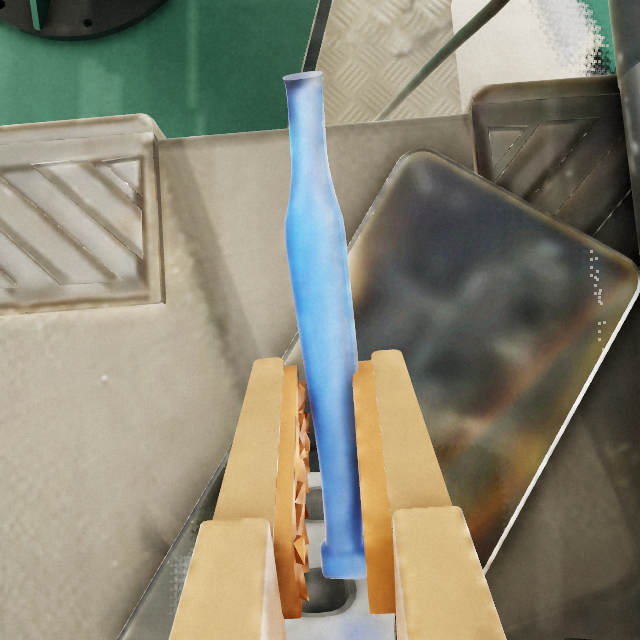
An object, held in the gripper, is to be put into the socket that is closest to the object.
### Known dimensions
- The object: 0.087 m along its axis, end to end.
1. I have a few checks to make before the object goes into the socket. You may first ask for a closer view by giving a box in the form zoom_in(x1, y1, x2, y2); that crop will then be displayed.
zoom_in(150, 370, 420, 640)
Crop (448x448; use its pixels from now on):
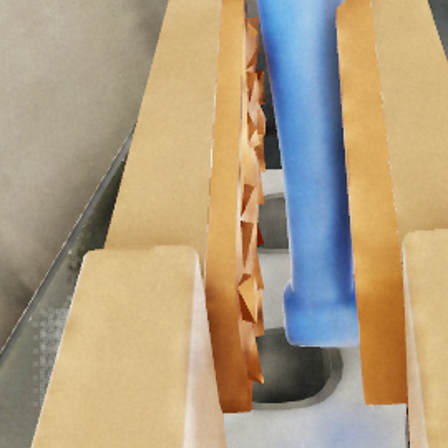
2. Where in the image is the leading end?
(327, 344)
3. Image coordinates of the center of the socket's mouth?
(271, 367)
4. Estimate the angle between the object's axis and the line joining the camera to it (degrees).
39°
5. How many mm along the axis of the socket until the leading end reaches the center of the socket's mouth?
4.8 mm
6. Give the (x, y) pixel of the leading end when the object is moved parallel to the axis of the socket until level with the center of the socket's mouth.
(329, 377)
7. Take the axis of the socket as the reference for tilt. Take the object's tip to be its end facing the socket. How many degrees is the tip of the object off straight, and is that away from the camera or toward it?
5°, away from the camera
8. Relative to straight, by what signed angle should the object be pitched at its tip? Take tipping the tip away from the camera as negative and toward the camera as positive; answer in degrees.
+5°
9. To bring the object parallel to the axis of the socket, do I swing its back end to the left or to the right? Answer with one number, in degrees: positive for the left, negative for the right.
-1
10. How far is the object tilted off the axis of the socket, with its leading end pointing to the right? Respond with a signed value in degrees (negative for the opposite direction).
1
